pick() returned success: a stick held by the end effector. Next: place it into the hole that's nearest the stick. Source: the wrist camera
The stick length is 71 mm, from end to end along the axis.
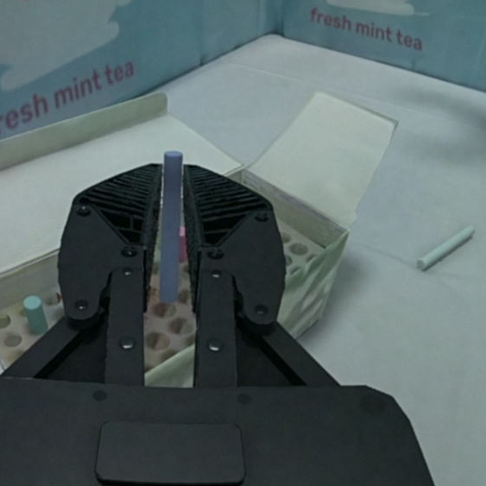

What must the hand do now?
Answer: Tilt the stick's back end 17° nearer to the camera, pivoting on its leading end. Shift the stick 3.8 mm nearer to the camera. Then slide it straight in.
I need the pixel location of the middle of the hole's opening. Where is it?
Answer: (167, 310)
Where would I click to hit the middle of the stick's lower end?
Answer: (168, 298)
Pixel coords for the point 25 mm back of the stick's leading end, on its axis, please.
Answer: (169, 251)
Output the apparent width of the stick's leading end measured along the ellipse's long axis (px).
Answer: 18 px
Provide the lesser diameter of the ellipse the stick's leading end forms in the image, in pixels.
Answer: 10 px
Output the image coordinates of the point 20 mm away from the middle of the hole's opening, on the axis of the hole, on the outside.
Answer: (167, 282)
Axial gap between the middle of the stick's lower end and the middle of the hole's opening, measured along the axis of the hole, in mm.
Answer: 4.5 mm
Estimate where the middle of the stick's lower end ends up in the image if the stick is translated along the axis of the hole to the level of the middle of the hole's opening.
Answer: (168, 304)
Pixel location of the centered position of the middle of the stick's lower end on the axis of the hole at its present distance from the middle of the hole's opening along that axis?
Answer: (167, 304)
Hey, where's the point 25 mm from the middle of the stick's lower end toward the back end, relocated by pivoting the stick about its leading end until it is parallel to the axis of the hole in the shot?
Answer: (169, 261)
